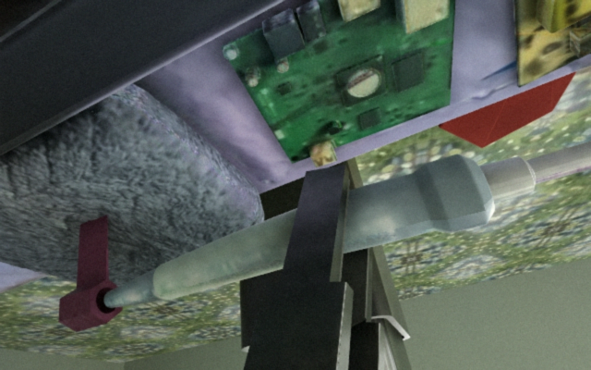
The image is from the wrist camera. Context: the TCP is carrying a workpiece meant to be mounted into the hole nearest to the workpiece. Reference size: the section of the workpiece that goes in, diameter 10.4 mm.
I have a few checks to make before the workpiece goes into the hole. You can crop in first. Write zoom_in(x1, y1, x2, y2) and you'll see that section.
zoom_in(60, 240, 180, 360)
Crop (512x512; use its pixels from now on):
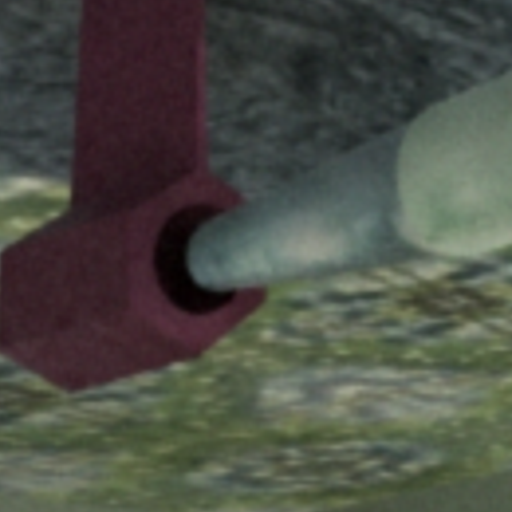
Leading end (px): [216, 255]
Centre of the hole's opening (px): [201, 257]
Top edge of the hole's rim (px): [191, 203]
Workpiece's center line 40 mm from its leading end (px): [494, 170]
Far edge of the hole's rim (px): [245, 244]
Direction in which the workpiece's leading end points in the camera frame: [-0.90, 0.33, 0.30]
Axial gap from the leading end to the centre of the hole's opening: 2 mm
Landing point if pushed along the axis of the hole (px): [202, 259]
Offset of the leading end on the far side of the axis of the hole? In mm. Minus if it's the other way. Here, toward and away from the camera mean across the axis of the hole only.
0
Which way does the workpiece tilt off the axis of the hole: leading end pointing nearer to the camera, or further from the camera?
Further
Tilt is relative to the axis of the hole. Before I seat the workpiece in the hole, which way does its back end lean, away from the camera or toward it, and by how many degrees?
Toward the camera, by 4 degrees.
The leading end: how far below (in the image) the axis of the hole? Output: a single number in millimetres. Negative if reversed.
0
